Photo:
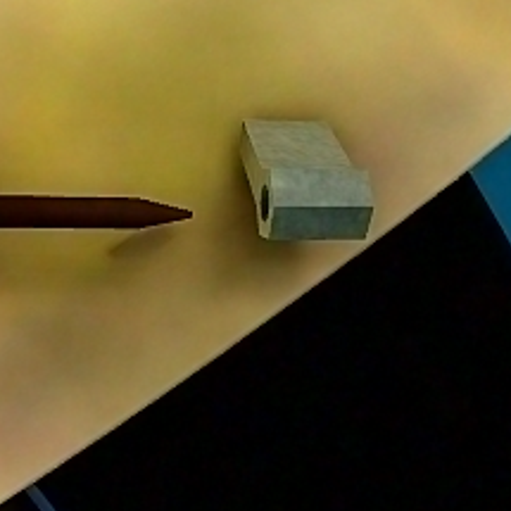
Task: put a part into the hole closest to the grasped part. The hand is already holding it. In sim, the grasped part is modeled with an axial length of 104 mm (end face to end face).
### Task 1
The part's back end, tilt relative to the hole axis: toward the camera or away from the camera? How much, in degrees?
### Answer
3.7° toward
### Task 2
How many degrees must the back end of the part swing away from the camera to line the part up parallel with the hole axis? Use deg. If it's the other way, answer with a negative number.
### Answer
3.7
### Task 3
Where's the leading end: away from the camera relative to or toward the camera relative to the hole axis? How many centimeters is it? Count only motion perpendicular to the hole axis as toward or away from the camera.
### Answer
Unclear from this view: probably between 0.50 cm toward and 0.90 cm away. I'd look again from closer, or from another side.
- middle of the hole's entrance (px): (264, 203)
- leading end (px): (191, 214)
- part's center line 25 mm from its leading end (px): (110, 213)
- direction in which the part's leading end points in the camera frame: [0.99, 0.02, 0.17]
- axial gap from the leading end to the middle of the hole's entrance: 2.32 cm
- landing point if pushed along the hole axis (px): (265, 214)
